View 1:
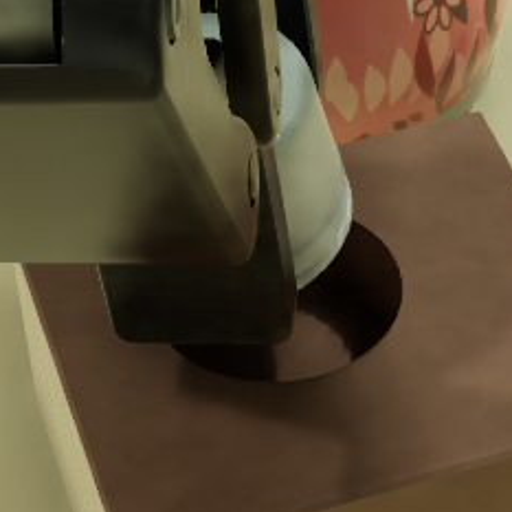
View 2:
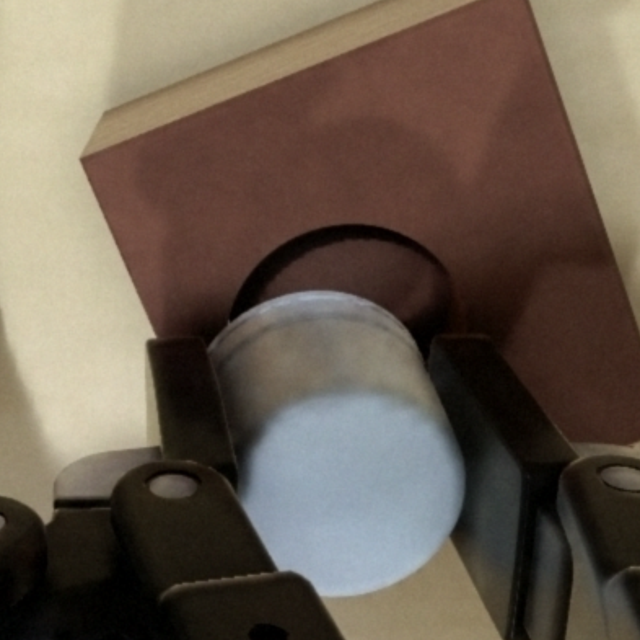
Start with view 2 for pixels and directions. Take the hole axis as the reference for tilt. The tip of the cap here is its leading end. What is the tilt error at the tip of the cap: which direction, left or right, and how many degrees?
Left, 5.5°
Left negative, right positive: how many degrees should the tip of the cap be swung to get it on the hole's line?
5.5°
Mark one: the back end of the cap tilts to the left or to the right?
right
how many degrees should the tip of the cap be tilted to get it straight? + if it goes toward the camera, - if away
-7.2°
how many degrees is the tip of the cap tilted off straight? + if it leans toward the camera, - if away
+7.2°
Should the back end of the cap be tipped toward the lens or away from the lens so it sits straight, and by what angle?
Toward the lens, 7.2°
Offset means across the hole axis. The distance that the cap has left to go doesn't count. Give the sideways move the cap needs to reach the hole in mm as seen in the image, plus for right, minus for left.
+6.5 mm
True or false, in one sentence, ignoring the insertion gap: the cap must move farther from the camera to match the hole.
False, it must not move farther from the camera.
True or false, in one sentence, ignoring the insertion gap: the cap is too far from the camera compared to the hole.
True, it is too far from the camera.
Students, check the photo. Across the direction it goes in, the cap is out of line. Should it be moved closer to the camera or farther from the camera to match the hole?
Closer
